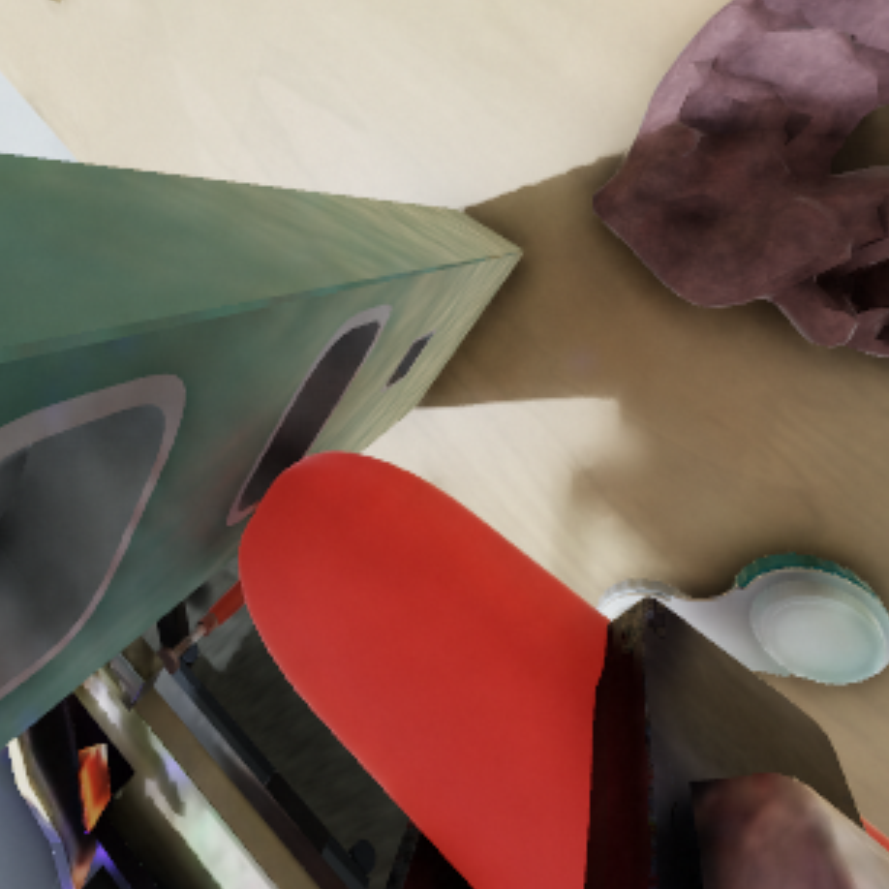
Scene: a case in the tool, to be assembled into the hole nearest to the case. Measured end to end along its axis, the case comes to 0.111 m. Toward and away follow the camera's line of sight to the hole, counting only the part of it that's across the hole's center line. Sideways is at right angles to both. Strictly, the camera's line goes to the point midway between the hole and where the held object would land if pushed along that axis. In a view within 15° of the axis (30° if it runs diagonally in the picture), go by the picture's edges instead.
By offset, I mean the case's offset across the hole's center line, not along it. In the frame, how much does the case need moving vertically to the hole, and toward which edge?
13 mm, toward the top edge
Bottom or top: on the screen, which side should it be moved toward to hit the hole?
top
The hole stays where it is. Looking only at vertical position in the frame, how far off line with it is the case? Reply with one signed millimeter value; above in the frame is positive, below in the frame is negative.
-13 mm
